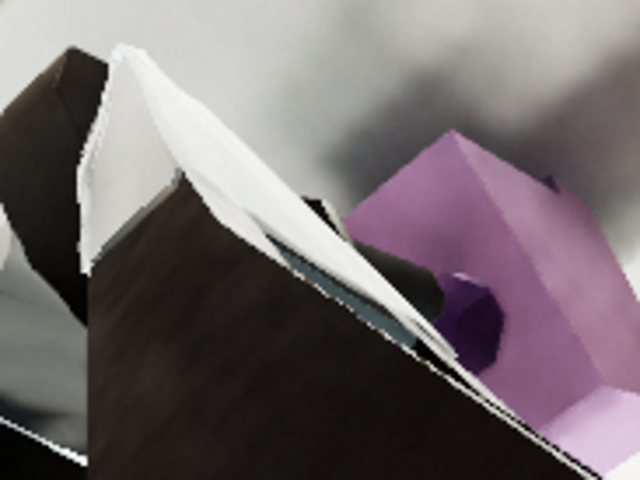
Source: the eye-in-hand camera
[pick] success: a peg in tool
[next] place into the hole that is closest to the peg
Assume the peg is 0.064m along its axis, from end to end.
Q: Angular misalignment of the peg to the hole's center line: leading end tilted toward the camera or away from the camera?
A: away

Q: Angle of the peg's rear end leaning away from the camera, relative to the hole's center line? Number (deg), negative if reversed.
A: -6

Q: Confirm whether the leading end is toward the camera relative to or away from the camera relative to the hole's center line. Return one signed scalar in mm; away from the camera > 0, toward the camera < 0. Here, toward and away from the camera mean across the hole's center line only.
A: 3.0

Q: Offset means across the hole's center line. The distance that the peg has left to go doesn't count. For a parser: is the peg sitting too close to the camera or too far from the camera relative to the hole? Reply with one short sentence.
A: It is too far from the camera.
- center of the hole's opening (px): (451, 329)
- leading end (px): (425, 303)
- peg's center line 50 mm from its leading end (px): (163, 217)
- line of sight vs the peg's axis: 25 degrees
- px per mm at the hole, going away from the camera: 7.8
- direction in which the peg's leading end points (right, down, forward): [0.45, 0.12, 0.89]
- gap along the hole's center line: 2.1 mm
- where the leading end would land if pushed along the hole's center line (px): (434, 306)
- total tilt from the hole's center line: 6 degrees
